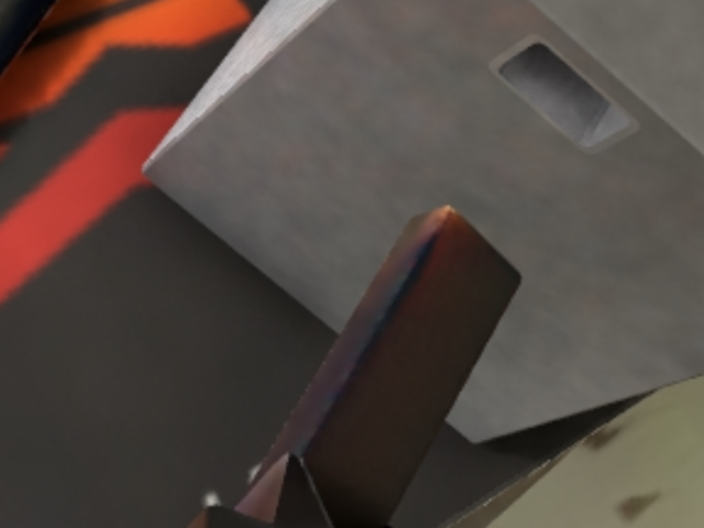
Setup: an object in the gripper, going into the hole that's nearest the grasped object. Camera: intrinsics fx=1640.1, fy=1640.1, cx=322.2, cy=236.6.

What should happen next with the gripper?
Roll the object 9.3° anticlockwise, as seen from its back end. Then slide it straight in.

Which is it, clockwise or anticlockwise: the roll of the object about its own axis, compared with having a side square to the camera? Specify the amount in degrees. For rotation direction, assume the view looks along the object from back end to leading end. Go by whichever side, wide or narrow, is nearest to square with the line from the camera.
27.2° clockwise
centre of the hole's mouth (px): (563, 96)
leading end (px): (468, 244)
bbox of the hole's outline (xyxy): [494, 39, 633, 149]
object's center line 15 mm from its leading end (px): (391, 378)
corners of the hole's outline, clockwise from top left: (494, 69), (539, 39), (633, 123), (585, 149)
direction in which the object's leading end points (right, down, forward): [0.47, -0.75, 0.47]
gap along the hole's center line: 18.8 mm
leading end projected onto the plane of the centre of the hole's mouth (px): (559, 96)
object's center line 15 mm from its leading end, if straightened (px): (388, 376)
